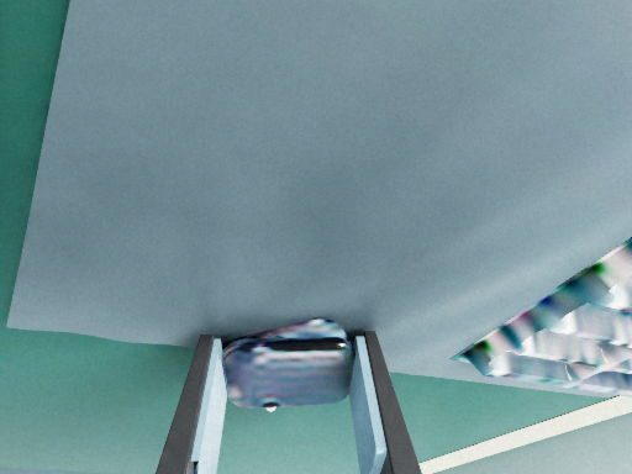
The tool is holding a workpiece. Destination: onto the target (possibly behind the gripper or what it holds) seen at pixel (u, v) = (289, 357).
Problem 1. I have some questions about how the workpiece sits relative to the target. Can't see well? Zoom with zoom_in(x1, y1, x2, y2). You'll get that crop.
zoom_in(150, 170, 450, 470)
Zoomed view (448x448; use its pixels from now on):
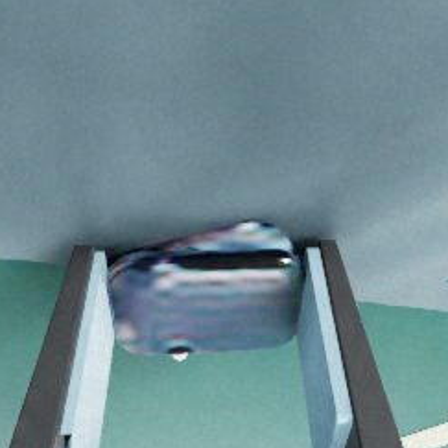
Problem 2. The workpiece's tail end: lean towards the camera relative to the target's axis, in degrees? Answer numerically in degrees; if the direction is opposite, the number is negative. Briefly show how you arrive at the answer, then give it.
Leading end at (207, 296)
10 mm back along its center line: (207, 334)
If it were straight, that would be at (208, 338)
The difference has a component of 3.1 px nearer to the camera
At about 1.63 px/mm, that's 3.1 / 1.63 = 1.9 mm
Its tail end leans asin(1.9 / 10) = 11° that way, so its leading end points further from the camera
So: 11
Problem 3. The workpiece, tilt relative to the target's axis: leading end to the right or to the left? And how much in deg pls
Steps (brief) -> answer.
Leading end at (207, 296)
10 mm back along its center line: (207, 334)
If it were straight, that would be at (208, 338)
The difference has a component of 0.5 px to the left
At about 4.37 px/mm, that's 0.5 / 4.37 = 0.1 mm
Its tail end leans asin(0.1 / 10) = 1° that way, so its leading end points to the right
So: Right, 1°
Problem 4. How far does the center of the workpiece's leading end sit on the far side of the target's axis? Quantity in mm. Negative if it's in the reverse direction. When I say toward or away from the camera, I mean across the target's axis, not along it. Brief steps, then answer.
Leading end at (207, 296), target at (206, 280)
Gap along the axis ≈ 4.1 mm
Pushed straight on, it lands at (206, 280)
Its miss has a component of 0.4 px further from the camera
Scale that way ≈ 1.81 px/mm
Offset = 0.4 / 1.81 = 0.2 mm
So: 0.2
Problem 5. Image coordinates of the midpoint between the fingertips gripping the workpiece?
(207, 286)
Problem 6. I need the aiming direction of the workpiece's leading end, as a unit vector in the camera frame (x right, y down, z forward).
[-0.07, -0.59, 0.81]
